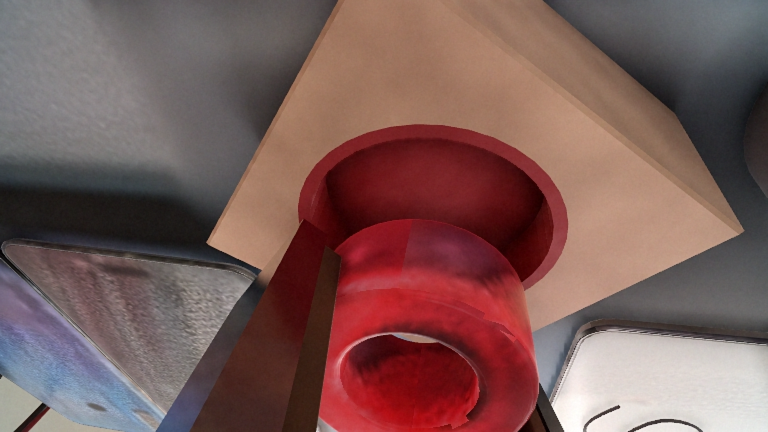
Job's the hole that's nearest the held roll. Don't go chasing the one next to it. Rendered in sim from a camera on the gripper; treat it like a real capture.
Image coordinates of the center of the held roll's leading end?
(419, 303)
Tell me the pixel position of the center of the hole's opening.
(426, 236)
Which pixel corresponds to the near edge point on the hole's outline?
(437, 137)
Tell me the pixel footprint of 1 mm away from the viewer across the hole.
4.7
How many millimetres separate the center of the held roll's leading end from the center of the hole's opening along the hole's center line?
4.7 mm
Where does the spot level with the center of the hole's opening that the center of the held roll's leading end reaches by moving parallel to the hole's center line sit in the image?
(422, 278)
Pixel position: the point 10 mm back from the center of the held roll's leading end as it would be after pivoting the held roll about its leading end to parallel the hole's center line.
(412, 365)
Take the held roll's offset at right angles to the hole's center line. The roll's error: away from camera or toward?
Away from the camera.
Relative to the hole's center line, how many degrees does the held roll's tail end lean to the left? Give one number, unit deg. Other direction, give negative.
+1
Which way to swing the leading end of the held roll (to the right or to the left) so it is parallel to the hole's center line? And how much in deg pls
1 degree left
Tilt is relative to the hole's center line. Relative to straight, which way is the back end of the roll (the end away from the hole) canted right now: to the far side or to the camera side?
Camera side
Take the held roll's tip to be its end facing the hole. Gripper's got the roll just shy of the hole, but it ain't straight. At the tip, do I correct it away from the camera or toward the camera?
Toward
